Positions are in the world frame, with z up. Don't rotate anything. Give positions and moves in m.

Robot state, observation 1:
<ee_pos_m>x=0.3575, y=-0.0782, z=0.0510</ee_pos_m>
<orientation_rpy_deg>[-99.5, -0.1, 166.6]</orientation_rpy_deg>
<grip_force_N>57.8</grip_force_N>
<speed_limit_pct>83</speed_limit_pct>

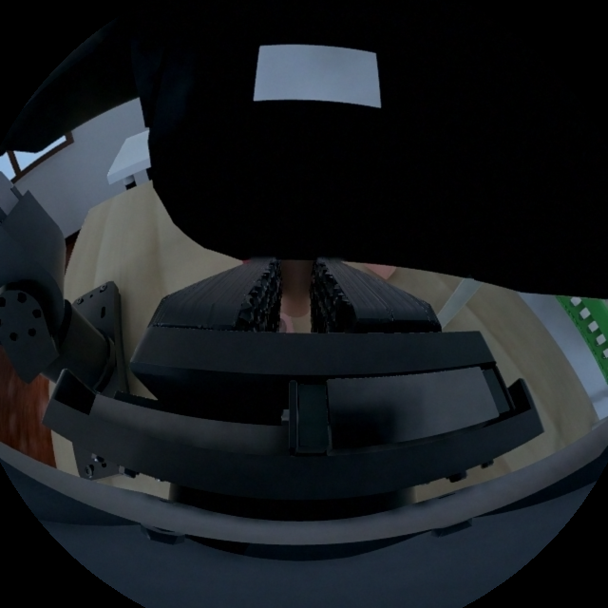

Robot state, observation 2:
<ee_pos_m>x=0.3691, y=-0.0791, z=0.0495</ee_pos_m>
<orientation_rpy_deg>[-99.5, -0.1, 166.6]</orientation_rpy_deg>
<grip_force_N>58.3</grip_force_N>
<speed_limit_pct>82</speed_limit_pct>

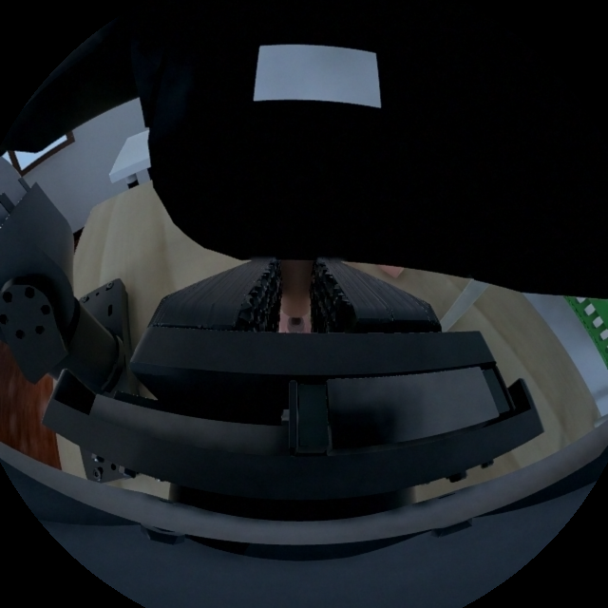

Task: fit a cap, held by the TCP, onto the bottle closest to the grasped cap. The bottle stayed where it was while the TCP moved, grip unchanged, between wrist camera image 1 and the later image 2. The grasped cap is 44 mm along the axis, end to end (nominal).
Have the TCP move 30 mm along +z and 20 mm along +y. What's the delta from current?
x=0.0000, y=0.0200, z=0.0300

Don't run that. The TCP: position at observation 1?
x=0.3575, y=-0.0782, z=0.0510

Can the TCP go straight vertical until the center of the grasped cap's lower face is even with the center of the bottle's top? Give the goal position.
x=0.3691, y=-0.0791, z=0.0289
